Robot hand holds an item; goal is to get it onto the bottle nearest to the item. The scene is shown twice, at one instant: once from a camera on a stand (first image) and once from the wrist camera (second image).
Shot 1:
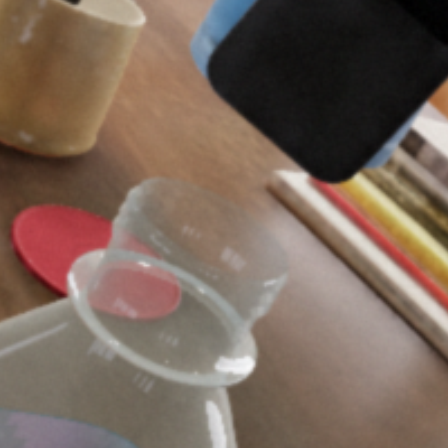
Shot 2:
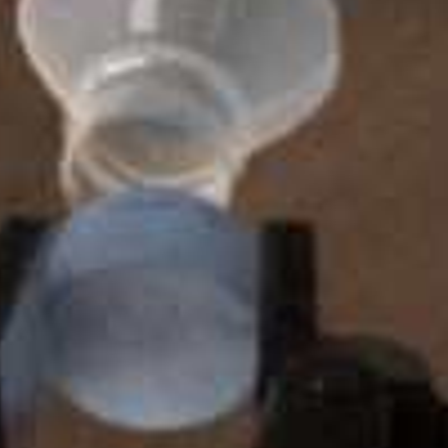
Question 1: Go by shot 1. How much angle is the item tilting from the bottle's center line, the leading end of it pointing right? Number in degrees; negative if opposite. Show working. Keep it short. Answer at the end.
Leading end at (289, 100)
10 mm back along its center line: (328, 40)
If it were straight, that would be at (326, 38)
The difference has a component of 2.7 px right
At about 7.59 px/mm, that's 2.7 / 7.59 = 0.4 mm
Its rear end leans asin(0.4 / 10) = 2° that way, so its leading end points left
So: -2
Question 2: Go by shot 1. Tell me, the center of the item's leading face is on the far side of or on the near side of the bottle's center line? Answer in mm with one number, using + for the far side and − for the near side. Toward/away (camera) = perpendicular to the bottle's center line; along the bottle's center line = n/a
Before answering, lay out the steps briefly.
Shot 1: leading end at (289, 100), bottle at (211, 229)
Shot 2: leading end at (158, 278), bottle at (145, 183)
Let g be the gap along the axis, d the offset away from shot 1's camera, and s the offset to the right in shot 1
s ≈ 0.3 mm
In shot 1 it looks 20.3 mm out along the axis: 0.92 g + 0.39 d = 20.3
In shot 2 it looks 4.6 mm across the axis (right is positive): -0.97 d - 0.25 s = 4.6
Solving: g = 24.1 mm, d = -4.8 mm
So: -4.8
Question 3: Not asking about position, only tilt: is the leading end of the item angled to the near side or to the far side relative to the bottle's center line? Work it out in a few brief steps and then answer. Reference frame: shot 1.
If it were straight, the item would be seen about 76° from end-on
It's seen about 73° from end-on
Its rear end leans 76 - 73 = 3° to the near side, so its leading end points to the far side
So: far side
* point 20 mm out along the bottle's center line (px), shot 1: (277, 116)
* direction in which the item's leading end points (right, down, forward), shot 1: [-0.51, 0.72, 0.46]
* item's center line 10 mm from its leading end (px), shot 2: (152, 322)
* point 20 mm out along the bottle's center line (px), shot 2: (128, 261)
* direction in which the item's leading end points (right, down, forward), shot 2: [-0.01, -0.35, 0.93]
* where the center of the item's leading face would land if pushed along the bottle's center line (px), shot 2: (175, 182)
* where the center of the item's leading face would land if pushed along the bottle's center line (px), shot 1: (207, 242)
